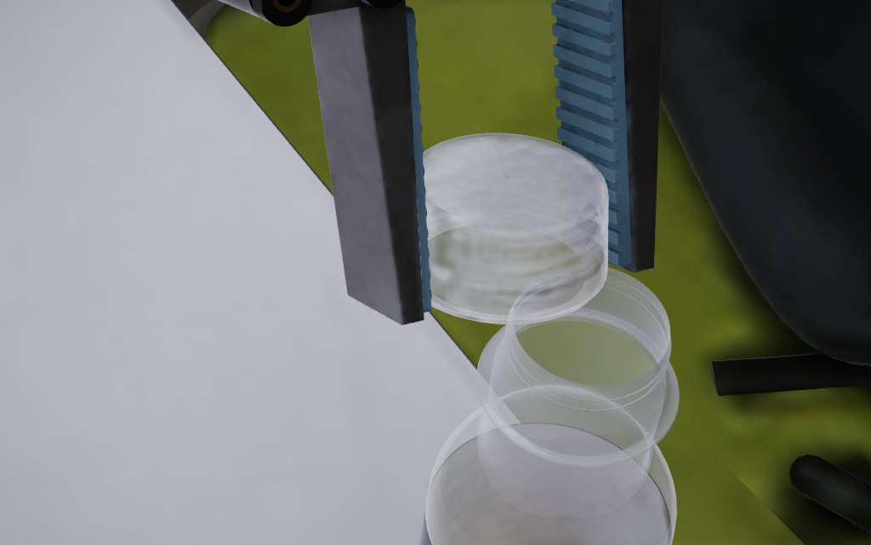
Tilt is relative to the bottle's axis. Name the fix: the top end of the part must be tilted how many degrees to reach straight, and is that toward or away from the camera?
16 degrees toward the camera

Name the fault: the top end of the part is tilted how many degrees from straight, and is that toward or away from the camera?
16 degrees away from the camera

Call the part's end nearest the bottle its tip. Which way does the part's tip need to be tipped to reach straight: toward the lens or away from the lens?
Away from the lens, by 16°.

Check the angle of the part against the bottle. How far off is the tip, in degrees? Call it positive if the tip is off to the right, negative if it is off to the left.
+6°

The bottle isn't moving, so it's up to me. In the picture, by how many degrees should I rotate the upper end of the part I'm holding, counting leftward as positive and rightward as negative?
-6°

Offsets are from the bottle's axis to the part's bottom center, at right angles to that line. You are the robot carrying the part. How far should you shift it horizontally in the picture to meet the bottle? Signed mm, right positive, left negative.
+20.1 mm

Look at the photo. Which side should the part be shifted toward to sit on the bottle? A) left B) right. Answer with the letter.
B
